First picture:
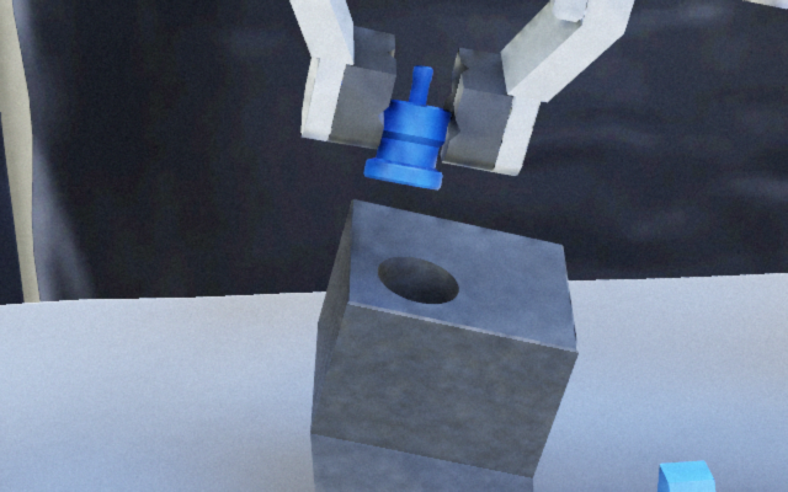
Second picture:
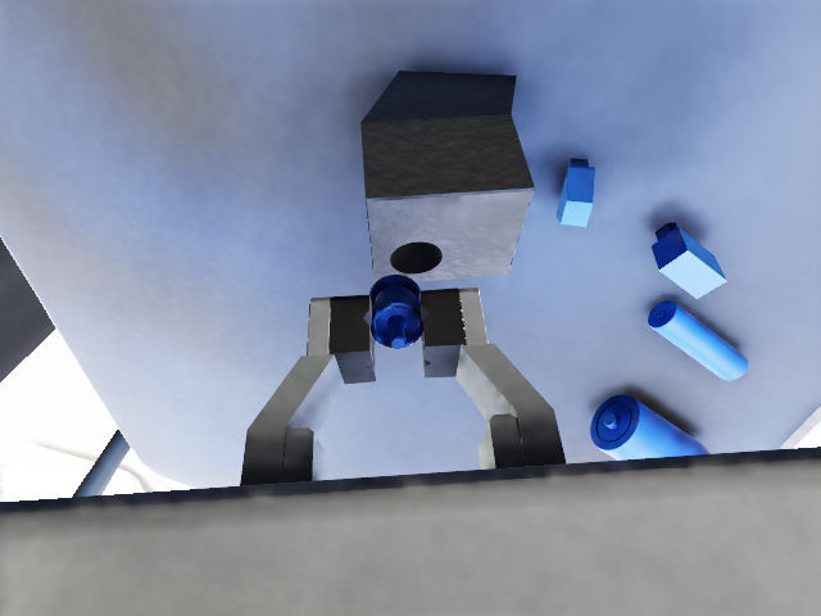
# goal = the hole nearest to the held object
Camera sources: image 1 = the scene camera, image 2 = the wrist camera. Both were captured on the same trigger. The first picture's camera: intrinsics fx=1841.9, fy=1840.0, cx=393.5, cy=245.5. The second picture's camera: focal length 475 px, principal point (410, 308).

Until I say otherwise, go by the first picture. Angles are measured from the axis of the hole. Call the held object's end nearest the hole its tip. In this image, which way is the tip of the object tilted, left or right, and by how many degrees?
Right, 6 degrees
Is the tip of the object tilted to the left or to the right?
The tip is tilted to the right.
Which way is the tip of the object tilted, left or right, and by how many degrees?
Right, 6 degrees
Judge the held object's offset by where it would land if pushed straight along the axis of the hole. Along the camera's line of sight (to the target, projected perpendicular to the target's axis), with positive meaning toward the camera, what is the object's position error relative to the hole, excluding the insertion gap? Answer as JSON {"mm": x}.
{"mm": -4}
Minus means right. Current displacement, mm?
8 mm
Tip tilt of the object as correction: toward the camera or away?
As correction, the tip should be tilted 27° away from the camera.
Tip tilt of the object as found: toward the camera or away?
As found, the tip is tilted 27° toward the camera.
